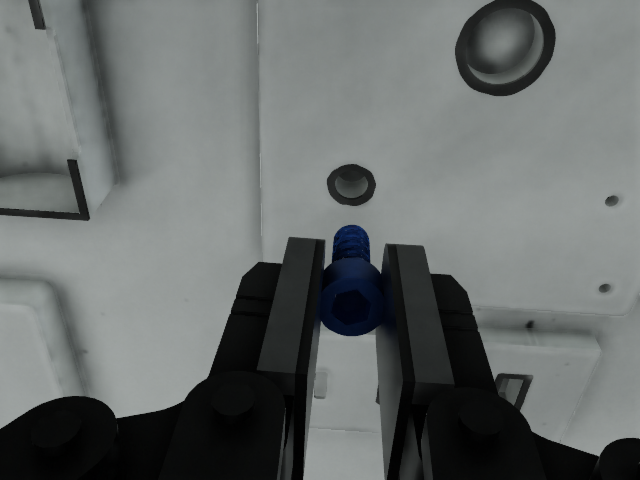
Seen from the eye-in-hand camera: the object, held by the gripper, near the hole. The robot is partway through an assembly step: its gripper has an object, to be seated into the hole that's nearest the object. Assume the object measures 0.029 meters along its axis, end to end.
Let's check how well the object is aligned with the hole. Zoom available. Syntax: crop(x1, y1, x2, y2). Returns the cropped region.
crop(220, 150, 450, 380)
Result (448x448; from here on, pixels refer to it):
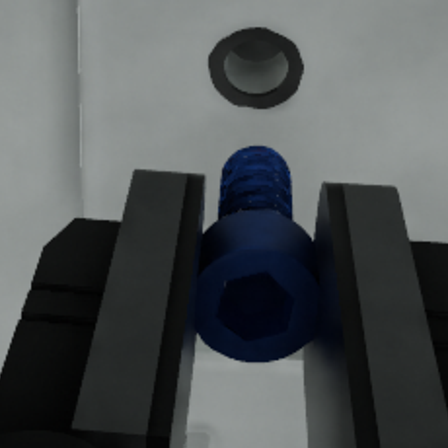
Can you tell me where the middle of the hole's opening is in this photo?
(256, 69)
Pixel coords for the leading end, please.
(256, 177)
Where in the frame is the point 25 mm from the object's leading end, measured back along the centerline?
(256, 287)
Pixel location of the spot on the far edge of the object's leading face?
(255, 208)
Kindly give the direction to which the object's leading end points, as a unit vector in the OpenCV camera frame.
[0.05, -0.42, 0.90]
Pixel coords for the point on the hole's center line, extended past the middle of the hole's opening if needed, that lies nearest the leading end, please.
(254, 178)
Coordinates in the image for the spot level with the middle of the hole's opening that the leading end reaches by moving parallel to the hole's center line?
(257, 67)
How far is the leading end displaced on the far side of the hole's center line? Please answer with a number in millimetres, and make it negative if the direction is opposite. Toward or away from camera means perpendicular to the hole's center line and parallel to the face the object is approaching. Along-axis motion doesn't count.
0
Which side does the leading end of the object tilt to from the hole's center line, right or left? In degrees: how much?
0°
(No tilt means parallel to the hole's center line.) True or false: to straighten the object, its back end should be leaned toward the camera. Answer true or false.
false
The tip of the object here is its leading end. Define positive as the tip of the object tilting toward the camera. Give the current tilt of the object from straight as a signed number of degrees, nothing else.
-10
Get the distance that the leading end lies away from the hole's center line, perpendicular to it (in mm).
0 mm
